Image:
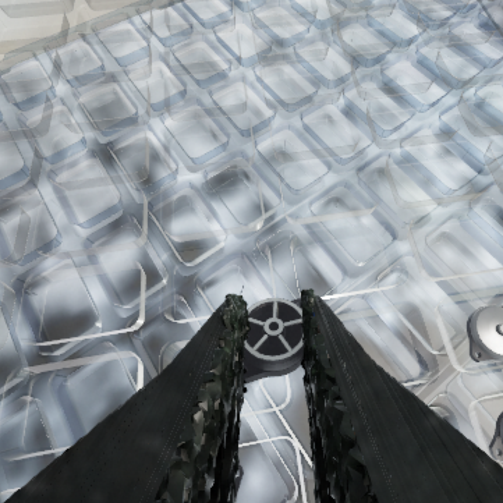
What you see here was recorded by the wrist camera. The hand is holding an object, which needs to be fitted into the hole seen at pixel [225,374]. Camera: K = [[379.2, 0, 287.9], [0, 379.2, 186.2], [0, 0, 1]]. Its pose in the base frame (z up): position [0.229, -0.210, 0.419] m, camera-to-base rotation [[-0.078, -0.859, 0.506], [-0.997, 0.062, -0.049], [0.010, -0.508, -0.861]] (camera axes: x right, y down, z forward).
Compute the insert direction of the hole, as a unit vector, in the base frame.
[0.00, 0.00, -1.00]
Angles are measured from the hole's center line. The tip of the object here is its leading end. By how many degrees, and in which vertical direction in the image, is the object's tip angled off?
22° down
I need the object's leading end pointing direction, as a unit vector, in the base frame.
[-0.37, 0.01, -0.93]
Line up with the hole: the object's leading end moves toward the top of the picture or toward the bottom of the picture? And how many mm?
6 mm down
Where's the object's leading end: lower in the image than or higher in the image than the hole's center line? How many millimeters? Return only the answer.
6 mm higher
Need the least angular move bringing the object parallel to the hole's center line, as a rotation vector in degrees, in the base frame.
[-1, -22, 0]
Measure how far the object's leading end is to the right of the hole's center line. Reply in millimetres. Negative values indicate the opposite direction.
17
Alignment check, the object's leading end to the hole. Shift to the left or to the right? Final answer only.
Left
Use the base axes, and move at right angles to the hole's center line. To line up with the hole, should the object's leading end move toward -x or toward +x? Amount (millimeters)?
4 mm -x
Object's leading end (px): (274, 340)
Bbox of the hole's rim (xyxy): [160, 322, 294, 433]
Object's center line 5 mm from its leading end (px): (273, 330)
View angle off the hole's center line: 9°
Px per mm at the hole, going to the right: 3.0
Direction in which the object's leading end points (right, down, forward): [0.01, 0.79, 0.61]
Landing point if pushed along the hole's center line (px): (276, 356)
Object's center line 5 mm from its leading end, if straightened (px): (274, 337)
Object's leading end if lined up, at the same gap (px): (207, 363)
